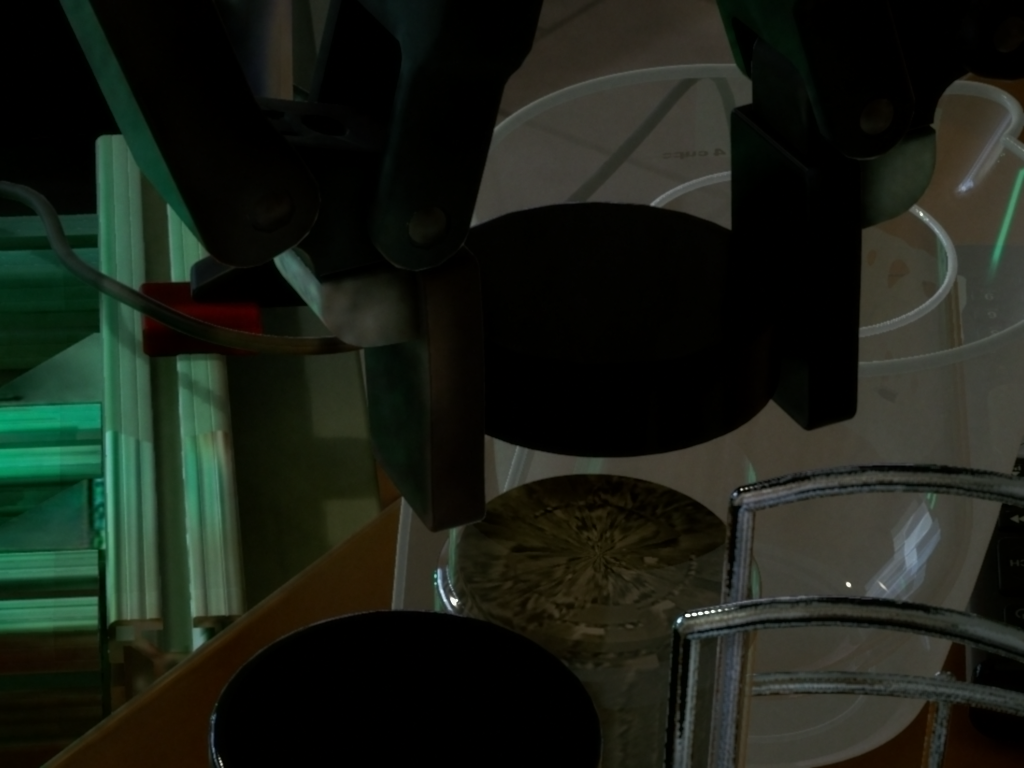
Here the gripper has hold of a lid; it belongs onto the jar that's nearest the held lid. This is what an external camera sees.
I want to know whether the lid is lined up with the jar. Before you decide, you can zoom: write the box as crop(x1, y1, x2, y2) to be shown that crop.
crop(320, 138, 950, 768)
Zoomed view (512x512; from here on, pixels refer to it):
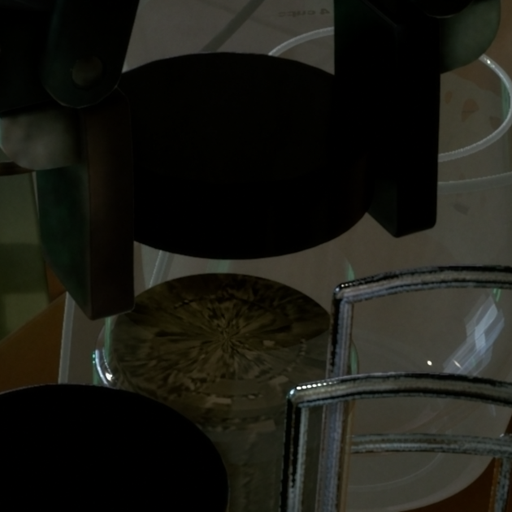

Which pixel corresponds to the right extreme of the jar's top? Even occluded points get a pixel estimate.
x=342, y=345

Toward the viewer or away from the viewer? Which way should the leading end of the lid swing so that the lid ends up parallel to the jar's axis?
Away

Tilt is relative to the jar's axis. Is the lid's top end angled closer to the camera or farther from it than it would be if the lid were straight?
It's angled farther from the camera.

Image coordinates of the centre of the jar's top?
x=227, y=338

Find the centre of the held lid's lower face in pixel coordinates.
x=227, y=185

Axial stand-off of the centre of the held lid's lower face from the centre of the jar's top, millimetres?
28.2 mm

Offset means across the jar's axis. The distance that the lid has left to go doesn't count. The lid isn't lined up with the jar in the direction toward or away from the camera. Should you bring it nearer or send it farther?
Nearer

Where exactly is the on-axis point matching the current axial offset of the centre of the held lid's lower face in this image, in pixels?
x=235, y=191

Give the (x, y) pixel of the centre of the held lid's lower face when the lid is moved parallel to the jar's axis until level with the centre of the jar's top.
x=219, y=332

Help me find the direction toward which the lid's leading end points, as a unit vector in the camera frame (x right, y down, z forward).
[-0.01, 0.87, 0.50]

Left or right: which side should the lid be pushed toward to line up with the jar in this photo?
right

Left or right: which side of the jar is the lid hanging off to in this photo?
left

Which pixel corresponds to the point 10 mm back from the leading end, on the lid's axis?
x=229, y=128
